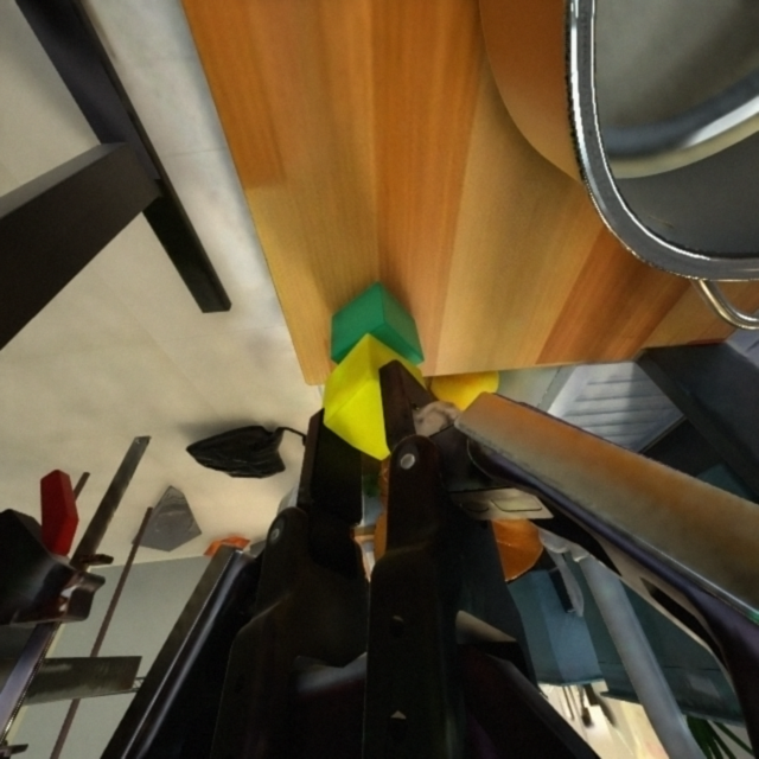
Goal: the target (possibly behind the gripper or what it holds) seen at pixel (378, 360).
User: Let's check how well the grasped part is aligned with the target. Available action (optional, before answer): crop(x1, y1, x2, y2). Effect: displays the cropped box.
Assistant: crop(270, 250, 480, 460)
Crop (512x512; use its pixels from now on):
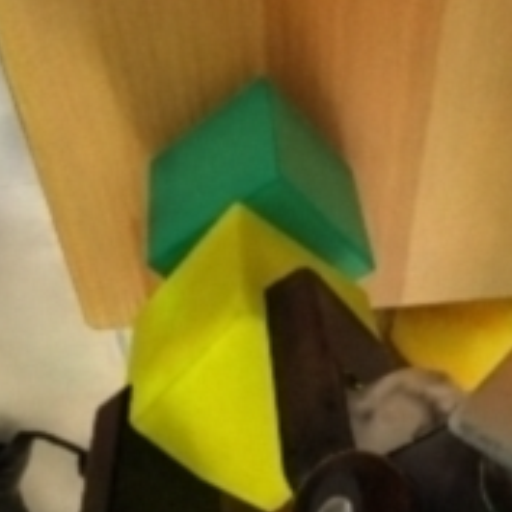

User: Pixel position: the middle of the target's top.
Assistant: [263, 269]

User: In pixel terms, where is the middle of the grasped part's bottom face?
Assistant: [250, 304]

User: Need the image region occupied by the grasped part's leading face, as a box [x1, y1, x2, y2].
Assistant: [131, 197, 369, 392]

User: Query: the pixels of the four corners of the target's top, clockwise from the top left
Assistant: [143, 266], [277, 175], [378, 271], [252, 344]

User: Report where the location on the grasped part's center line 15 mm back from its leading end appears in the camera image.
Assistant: [254, 359]

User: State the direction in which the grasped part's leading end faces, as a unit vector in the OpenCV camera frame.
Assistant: [-0.06, -0.59, 0.80]

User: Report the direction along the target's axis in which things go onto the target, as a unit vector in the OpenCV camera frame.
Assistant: [-0.08, -0.75, 0.66]

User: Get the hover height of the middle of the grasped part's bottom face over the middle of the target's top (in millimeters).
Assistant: 4.4

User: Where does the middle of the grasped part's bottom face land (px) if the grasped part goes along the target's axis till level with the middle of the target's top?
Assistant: [248, 285]

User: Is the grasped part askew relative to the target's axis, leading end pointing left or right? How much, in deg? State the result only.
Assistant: 0 degrees

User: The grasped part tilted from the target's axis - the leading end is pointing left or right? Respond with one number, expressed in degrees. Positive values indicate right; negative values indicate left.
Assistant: 0

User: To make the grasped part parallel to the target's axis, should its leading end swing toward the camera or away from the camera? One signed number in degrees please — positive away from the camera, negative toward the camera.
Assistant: -13

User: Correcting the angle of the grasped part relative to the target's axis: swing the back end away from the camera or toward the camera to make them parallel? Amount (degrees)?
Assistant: 13 degrees away

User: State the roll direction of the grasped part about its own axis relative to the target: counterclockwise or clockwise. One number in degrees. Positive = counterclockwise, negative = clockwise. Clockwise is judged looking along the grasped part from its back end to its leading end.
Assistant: 11

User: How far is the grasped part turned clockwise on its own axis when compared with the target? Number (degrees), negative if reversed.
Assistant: -11

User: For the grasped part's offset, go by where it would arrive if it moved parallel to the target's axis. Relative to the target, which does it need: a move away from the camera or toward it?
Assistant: toward

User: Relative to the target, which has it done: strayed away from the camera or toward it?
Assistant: away

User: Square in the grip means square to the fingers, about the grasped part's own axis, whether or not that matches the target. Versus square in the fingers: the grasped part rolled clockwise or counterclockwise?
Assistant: counterclockwise

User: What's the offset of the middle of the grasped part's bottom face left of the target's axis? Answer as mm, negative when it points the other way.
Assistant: 2.8

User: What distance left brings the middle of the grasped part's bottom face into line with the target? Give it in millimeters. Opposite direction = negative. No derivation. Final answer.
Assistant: -2.8
